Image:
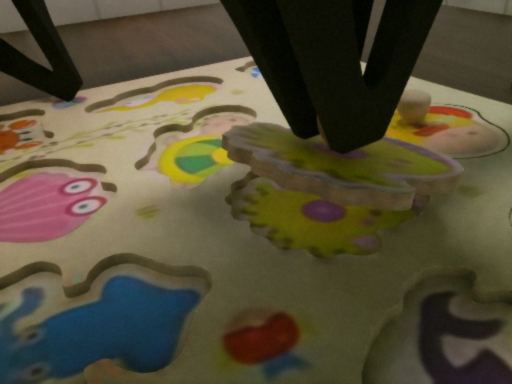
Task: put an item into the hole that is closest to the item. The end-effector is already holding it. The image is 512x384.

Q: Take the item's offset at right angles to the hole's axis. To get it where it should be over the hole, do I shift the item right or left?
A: left

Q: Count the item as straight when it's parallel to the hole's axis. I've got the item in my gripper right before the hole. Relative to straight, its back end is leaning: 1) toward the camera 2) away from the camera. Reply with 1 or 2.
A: 2

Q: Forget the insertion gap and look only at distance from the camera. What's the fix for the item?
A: Move it away from the camera.

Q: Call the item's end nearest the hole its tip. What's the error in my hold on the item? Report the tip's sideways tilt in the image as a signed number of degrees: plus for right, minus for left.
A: -11°
